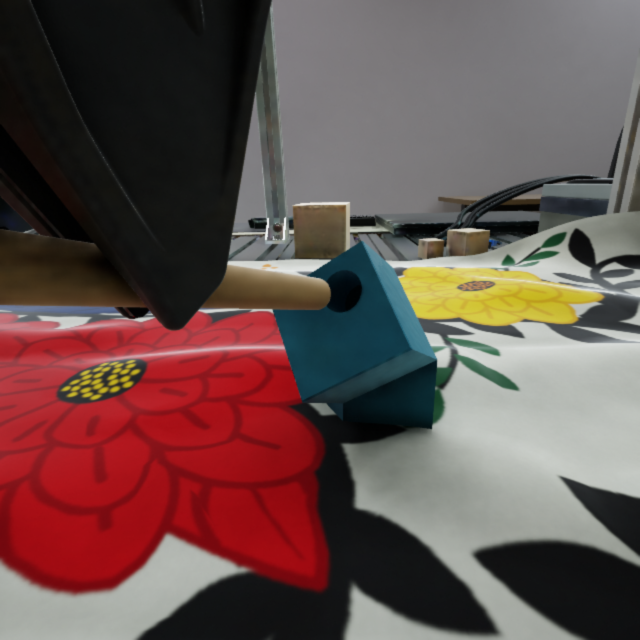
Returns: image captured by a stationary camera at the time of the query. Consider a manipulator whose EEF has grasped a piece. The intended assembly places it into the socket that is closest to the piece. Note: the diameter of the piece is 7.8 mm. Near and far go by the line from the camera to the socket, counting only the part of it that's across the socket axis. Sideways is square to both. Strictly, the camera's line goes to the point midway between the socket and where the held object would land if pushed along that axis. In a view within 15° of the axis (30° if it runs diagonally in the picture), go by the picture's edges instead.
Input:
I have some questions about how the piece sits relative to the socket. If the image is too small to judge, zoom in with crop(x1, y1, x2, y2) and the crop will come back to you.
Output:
crop(240, 180, 420, 360)
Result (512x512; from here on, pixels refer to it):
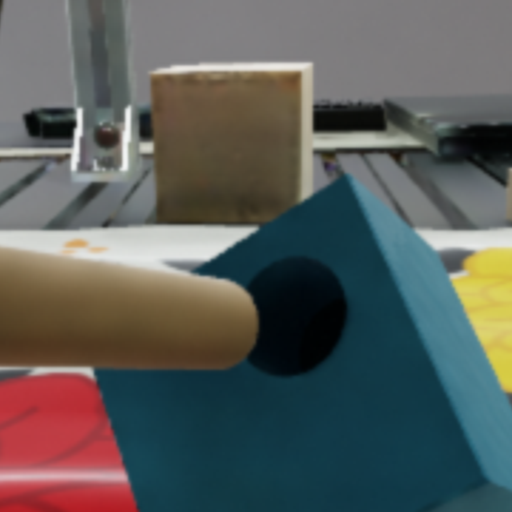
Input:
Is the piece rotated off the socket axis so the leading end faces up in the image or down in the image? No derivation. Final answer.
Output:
up
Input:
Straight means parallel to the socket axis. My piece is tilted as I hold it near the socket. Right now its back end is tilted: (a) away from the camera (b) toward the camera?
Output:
b
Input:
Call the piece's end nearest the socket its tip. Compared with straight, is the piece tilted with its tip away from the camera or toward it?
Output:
It's tilted with its tip away from the camera.
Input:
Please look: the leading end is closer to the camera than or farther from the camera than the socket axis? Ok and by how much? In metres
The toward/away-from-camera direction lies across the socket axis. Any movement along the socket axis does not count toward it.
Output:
closer, 0.0034 m
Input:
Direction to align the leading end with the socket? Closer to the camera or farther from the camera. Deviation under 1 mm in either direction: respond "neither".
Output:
farther
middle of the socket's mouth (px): [289, 316]
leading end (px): [222, 325]
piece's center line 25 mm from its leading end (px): [36, 309]
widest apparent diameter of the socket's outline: 125 px
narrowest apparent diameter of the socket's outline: 107 px
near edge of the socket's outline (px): [338, 341]
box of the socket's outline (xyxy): [235, 256, 347, 377]
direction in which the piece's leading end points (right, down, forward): [0.50, -0.01, 0.87]
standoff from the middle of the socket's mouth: 0.0152 m
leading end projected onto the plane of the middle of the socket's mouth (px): [299, 362]
